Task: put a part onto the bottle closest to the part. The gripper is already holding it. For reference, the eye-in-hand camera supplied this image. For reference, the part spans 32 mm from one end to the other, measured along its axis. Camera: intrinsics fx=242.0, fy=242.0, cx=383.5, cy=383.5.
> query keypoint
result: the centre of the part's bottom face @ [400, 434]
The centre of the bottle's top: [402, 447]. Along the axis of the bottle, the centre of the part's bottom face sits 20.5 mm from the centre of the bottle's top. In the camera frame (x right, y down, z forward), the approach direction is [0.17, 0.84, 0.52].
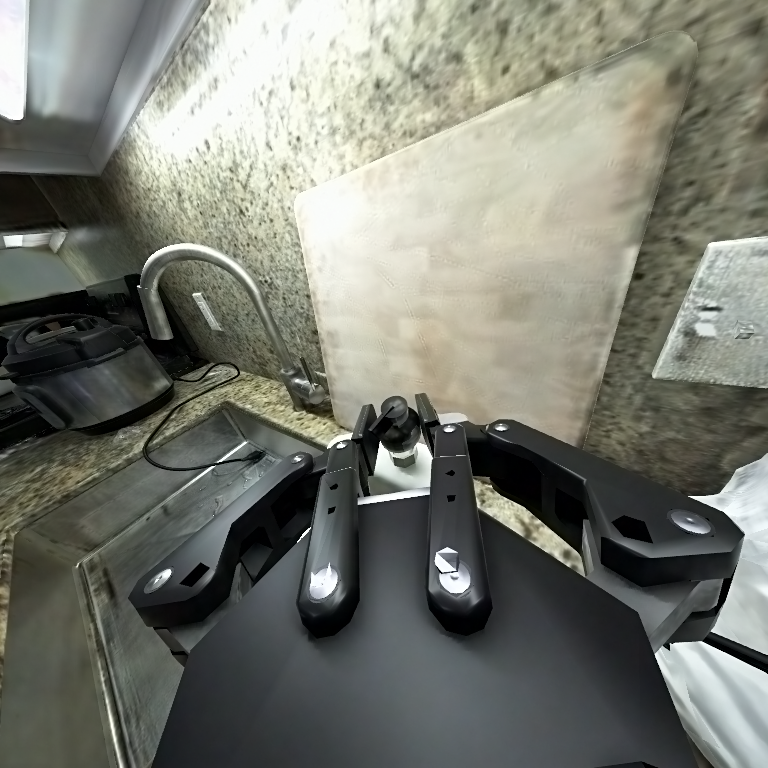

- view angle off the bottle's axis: 44°
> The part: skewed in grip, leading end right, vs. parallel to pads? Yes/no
no
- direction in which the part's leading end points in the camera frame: [0.16, 0.63, 0.76]
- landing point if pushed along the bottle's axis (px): [404, 457]
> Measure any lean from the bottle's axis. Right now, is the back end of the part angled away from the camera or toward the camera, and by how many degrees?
Toward the camera, 18 degrees
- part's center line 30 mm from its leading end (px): [393, 406]
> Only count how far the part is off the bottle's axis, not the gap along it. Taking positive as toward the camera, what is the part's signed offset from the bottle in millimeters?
+9 mm
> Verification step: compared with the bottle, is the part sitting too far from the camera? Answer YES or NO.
NO
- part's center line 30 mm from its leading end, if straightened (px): [392, 393]
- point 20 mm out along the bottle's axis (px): [398, 425]
